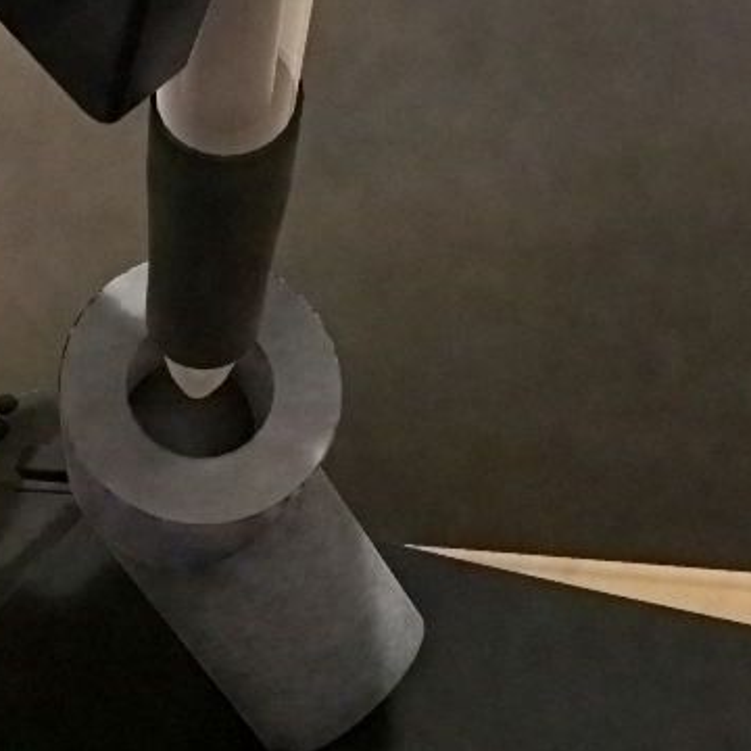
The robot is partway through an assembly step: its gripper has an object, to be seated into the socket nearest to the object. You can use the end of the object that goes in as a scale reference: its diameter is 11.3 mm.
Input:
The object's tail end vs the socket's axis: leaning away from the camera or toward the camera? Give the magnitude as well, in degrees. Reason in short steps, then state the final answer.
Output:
If it were straight, the object would be seen about 15° from end-on
It's seen about 21° from end-on
Its tail end leans 21 - 15 = 6° away from the camera, so its leading end points toward the camera
Answer: 6 deg away
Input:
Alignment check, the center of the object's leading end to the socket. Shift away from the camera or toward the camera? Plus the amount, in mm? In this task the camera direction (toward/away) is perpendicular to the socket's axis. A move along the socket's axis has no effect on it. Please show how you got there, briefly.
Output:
Leading end at (197, 382), socket at (199, 385)
Gap along the axis ≈ 2.3 mm
Pushed straight in, it lands at (196, 388)
Its miss has a component of 3.5 px toward the camera
Scale that way ≈ 8.64 px/mm
Offset = 3.5 / 8.64 = 0.4 mm
Answer: 0.4 mm away
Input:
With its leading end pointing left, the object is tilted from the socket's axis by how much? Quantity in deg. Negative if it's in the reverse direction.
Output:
-4
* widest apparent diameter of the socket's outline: 150 px
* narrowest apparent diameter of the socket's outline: 143 px
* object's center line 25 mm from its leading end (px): (205, 284)
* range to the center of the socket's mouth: 14.7 cm
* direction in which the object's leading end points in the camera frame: [0.06, 0.33, 0.94]
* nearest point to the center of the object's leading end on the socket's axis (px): (201, 380)
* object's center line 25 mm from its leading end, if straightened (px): (218, 312)
